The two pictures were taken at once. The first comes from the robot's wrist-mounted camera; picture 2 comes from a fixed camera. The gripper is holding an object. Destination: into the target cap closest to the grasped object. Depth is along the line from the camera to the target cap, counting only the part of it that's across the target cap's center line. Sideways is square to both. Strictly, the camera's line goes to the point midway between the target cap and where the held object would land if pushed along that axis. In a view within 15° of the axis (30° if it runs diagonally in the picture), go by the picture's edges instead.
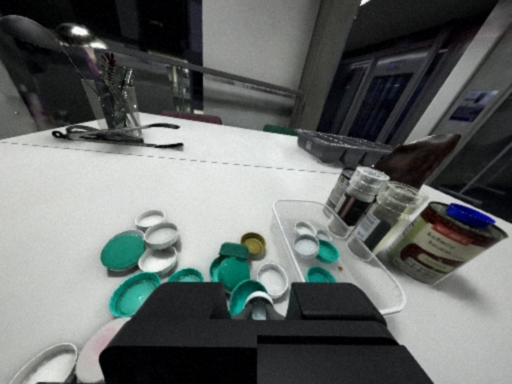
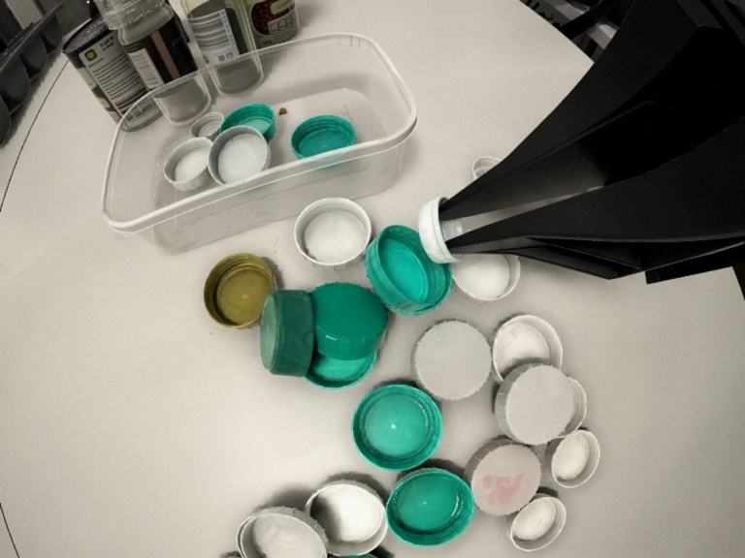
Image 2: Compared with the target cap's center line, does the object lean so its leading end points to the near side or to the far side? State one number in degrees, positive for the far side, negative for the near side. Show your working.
Leading end at (430, 233)
10 mm back along its center line: (452, 228)
If it were straight, that would be at (447, 221)
The difference has a component of 1.4 px to the far side
At about 1.14 px/mm, that's 1.4 / 1.14 = 1.2 mm
Its back end leans asin(1.2 / 10) = 7° that way, so its leading end points to the near side
So: -7

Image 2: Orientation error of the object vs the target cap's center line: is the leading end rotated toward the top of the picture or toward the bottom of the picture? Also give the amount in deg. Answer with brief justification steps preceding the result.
Leading end at (430, 233)
10 mm back along its center line: (452, 228)
If it were straight, that would be at (447, 221)
The difference has a component of 8.4 px toward the bottom of the picture
At about 2.45 px/mm, that's 8.4 / 2.45 = 3.4 mm
Its back end leans asin(3.4 / 10) = 20° that way, so its leading end points toward the top of the picture
So: up, 20°

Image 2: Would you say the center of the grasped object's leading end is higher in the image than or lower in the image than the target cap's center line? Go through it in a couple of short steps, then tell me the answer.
Leading end at (430, 233), target cap at (414, 263)
Gap along the axis ≈ 16.1 mm
Pushed straight in, it lands at (406, 251)
Its miss has a component of 13.7 px toward the top of the picture
Scale that way ≈ 2.21 px/mm
Offset = 13.7 / 2.21 = 6.2 mm
So: higher
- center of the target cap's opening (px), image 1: (250, 303)
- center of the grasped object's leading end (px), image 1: (259, 305)
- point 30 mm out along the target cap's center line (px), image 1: (256, 315)
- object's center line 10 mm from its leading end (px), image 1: (259, 313)
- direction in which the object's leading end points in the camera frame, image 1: [0.05, 0.11, 0.99]
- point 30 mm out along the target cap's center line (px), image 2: (463, 229)
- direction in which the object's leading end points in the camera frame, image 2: [-0.80, 0.16, 0.57]
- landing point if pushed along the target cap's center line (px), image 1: (255, 300)
